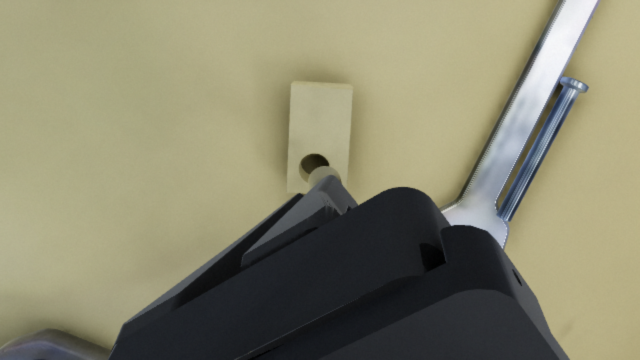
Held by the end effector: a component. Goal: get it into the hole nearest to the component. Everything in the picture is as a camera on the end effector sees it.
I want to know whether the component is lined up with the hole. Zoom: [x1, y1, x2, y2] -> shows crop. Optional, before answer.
[270, 140, 370, 240]
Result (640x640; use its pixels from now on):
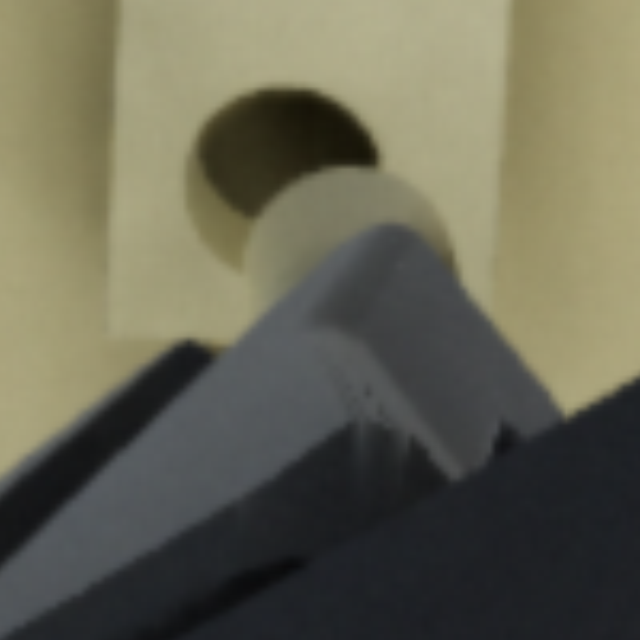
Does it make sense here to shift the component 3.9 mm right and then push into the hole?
Not yet. That move goes the wrong way. Swing the component's tail end 5 degrees left and 13 degrees up in the image, pivoting on its leading end. Move the component 3.9 mm left. Then slide it straight in.
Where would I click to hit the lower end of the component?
(347, 258)
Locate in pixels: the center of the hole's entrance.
(284, 185)
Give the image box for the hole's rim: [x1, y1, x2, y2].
[184, 87, 383, 282]
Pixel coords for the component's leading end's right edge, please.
(451, 254)
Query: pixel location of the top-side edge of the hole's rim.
(283, 86)
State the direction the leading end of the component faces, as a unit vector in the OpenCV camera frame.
[-0.08, -0.44, 0.89]
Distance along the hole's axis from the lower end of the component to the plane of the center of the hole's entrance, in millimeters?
Hard to tell from nearly end-on: roughly 4 to 27 mm. A side view would settle it.
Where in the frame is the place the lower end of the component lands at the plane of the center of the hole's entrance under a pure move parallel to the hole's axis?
(350, 186)
